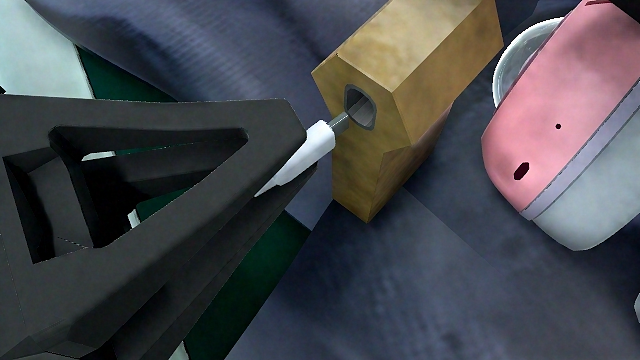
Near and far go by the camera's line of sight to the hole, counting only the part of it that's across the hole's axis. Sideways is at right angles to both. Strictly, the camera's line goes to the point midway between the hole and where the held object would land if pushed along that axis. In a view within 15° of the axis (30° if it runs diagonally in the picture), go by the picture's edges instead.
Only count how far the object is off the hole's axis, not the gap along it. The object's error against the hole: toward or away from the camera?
Away
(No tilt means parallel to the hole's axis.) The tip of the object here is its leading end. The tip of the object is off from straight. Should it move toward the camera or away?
away
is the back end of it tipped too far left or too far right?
left
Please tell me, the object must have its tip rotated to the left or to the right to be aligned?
To the left.
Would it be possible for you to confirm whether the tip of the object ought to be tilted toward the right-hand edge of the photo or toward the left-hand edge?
It ought to be tilted toward the left-hand edge.
